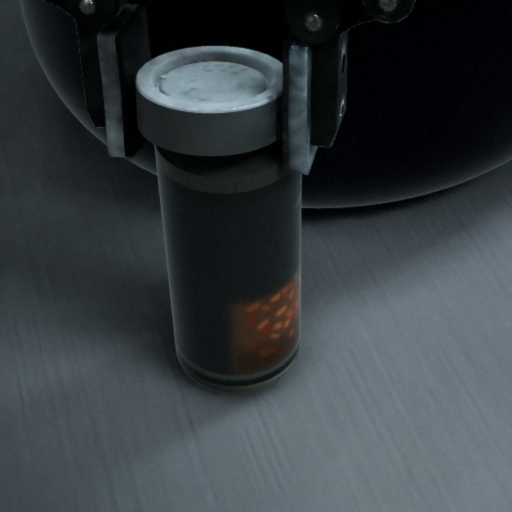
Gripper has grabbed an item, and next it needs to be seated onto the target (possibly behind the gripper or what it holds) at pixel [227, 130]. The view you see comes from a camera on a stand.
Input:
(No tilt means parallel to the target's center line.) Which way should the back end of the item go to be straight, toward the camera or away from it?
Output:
Toward the camera, by 10°.

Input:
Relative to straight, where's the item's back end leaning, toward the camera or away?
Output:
It's leaning away from the camera.

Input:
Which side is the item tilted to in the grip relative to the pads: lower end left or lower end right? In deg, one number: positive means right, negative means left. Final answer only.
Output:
-1

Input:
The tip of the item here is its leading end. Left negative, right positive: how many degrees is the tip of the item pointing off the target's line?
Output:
-3°

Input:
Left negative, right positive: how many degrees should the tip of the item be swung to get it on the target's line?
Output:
3°

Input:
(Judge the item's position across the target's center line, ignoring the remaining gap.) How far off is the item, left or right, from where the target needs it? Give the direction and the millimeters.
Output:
3.6 mm left

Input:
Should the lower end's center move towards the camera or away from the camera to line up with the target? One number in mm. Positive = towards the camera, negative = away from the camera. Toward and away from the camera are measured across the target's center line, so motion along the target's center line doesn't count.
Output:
-2.2

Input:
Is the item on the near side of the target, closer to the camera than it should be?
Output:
Yes

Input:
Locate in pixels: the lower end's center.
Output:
x=213, y=120

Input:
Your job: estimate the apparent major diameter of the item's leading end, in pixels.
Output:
151 px

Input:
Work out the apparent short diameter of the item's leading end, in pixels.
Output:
68 px

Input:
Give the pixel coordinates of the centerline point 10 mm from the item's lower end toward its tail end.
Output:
x=212, y=86

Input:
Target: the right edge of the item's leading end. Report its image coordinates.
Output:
x=289, y=118

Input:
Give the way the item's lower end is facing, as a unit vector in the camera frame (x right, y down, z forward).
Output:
[0.00, 0.84, 0.55]

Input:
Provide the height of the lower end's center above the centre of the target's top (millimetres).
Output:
5.4 mm

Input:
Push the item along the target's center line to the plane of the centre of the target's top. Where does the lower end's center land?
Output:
x=214, y=136

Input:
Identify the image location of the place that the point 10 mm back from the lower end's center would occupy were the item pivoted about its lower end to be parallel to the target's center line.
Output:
x=211, y=89
